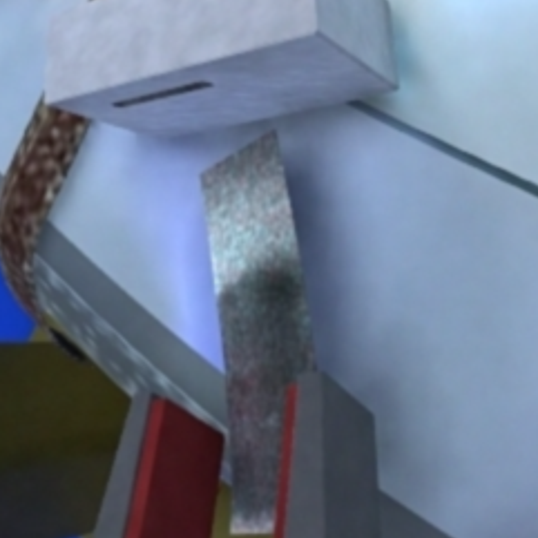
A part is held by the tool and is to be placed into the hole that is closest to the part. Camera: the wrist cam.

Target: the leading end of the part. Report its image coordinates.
[235, 152]

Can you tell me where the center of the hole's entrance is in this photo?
[159, 95]

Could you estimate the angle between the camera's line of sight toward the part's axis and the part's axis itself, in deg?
64°

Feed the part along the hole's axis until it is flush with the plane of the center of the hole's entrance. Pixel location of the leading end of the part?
[233, 98]

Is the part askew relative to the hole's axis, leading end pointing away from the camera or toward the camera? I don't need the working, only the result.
away

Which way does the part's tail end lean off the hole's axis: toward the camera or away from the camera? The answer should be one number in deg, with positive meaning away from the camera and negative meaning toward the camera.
-14

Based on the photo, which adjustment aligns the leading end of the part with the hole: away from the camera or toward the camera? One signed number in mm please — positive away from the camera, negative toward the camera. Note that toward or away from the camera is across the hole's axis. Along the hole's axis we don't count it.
-3.4

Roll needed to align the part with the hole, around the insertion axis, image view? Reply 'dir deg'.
cw 14

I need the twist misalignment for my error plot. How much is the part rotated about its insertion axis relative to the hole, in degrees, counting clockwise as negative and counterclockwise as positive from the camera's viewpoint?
14°

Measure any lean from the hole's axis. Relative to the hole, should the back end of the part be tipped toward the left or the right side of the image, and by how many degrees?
Toward the left side, 2 degrees

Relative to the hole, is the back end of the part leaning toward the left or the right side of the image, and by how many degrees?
Toward the right side, 2 degrees

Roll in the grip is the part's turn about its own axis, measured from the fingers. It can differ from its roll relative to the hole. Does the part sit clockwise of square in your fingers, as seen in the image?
No

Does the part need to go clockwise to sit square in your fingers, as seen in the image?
Yes
